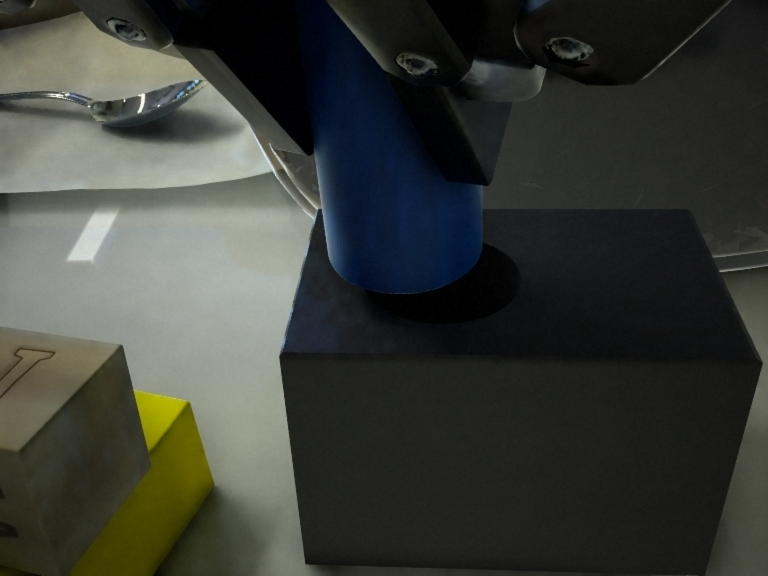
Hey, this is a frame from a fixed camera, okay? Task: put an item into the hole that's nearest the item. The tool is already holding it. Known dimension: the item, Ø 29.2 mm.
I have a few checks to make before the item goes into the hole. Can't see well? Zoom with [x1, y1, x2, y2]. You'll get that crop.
[190, 10, 570, 390]
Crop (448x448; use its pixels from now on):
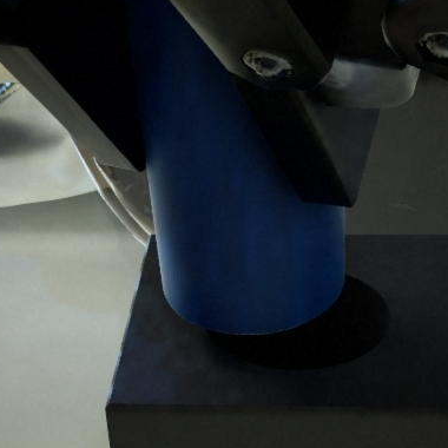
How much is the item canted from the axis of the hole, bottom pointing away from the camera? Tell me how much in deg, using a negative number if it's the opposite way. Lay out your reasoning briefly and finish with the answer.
Bottom at (253, 279)
20 mm back along its center line: (246, 169)
If it were straight, that would be at (250, 165)
The difference has a component of 4.2 px nearer to the camera
At about 2.91 px/mm, that's 4.2 / 2.91 = 1.4 mm
Its rear end leans asin(1.4 / 20) = 4° that way, so its bottom points further from the camera
Final answer: 4
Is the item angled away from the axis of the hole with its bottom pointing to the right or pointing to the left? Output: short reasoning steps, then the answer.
Bottom at (253, 279)
20 mm back along its center line: (246, 169)
If it were straight, that would be at (250, 165)
The difference has a component of 4.7 px to the left
At about 6.73 px/mm, that's 4.7 / 6.73 = 0.7 mm
Its rear end leans asin(0.7 / 20) = 2° that way, so its bottom points to the right
Final answer: right
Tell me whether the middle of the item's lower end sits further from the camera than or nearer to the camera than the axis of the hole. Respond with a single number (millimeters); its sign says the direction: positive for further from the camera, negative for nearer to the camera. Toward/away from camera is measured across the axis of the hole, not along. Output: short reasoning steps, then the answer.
Bottom at (253, 279), hole at (296, 314)
Gap along the axis ≈ 7.8 mm
Pushed straight in, it lands at (254, 320)
Its miss has a component of 5.6 px nearer to the camera
Scale that way ≈ 3.35 px/mm
Offset = 5.6 / 3.35 = 1.7 mm
Final answer: -1.7
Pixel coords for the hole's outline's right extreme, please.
(390, 313)
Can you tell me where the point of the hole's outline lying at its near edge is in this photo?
(298, 370)
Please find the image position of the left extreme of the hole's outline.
(203, 315)
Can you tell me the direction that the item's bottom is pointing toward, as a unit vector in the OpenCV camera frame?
[0.07, 0.78, 0.62]
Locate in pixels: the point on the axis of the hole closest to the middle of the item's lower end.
(296, 273)
